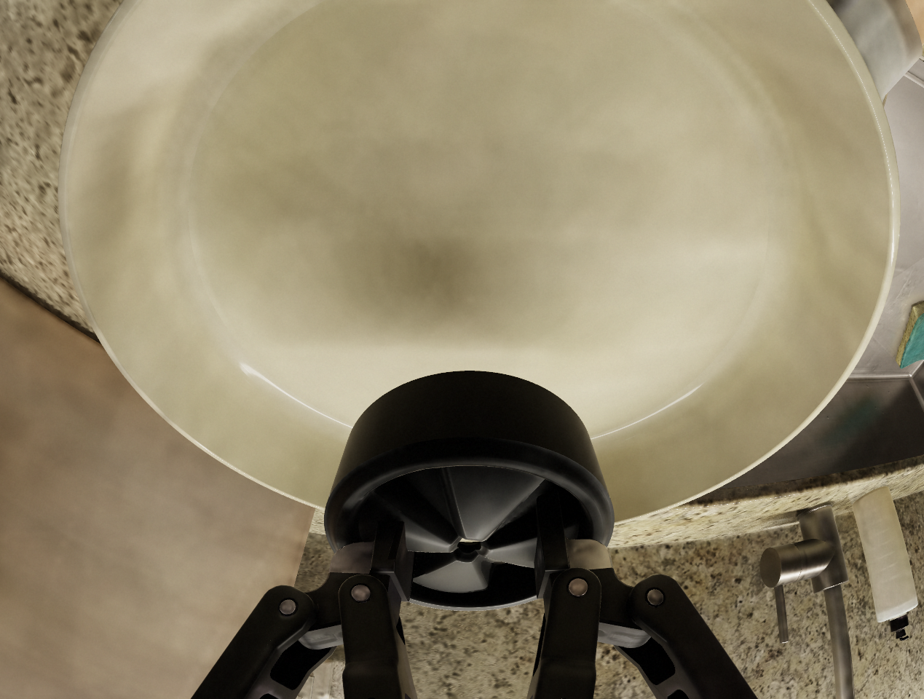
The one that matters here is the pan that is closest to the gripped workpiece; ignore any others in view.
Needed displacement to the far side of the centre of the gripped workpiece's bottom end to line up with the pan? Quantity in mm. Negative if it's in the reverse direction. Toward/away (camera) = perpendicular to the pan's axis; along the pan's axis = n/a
-18.0

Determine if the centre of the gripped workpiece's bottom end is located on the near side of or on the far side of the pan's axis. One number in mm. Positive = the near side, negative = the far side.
-18.0

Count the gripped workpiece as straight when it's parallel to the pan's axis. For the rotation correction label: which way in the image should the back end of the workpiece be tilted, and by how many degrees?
Left, 2°

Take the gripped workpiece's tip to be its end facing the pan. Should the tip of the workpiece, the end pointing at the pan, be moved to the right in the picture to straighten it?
Yes

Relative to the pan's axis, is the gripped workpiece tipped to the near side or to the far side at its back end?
near side

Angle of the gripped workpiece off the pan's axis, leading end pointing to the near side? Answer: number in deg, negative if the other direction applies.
-20
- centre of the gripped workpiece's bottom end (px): (469, 477)
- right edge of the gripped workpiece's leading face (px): (589, 478)
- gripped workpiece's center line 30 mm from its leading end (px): (469, 550)
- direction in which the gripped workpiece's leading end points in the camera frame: [0.02, -0.47, 0.88]
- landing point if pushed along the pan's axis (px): (471, 438)
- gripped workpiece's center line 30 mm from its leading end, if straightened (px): (463, 563)
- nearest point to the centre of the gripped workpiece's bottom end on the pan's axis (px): (461, 452)
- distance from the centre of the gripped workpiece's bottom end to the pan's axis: 18.2 mm
